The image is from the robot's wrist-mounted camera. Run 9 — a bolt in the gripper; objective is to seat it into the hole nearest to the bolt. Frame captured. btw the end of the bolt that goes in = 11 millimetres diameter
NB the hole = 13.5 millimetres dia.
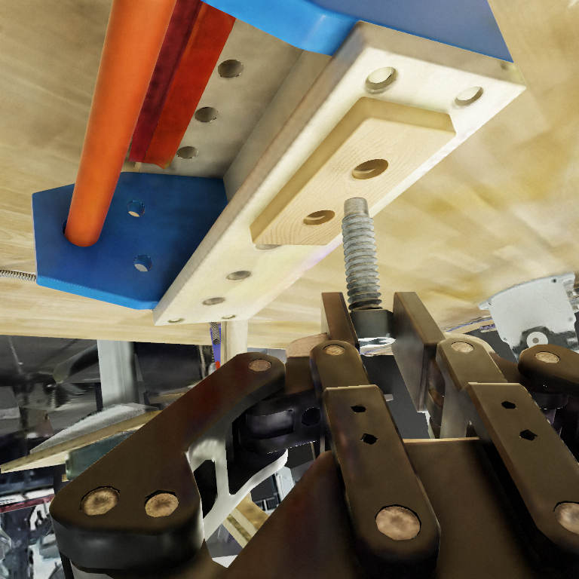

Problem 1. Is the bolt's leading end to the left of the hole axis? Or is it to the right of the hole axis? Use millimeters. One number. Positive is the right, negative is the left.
-8.2
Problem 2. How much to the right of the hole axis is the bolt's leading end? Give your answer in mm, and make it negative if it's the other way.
-8.2
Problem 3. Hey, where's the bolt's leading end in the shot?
[355, 201]
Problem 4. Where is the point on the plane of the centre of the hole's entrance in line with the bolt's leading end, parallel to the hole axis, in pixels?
[347, 174]
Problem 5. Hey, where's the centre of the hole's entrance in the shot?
[370, 170]
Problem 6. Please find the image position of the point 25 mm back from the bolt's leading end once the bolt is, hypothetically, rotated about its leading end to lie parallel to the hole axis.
[373, 265]
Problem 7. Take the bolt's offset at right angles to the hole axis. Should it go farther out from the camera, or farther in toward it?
Farther out from the camera, 2.4 mm.
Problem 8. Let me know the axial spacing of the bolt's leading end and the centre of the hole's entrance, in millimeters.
11.2 mm
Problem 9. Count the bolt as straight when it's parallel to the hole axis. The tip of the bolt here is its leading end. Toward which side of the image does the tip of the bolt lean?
Right
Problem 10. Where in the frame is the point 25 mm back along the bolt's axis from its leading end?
[361, 268]
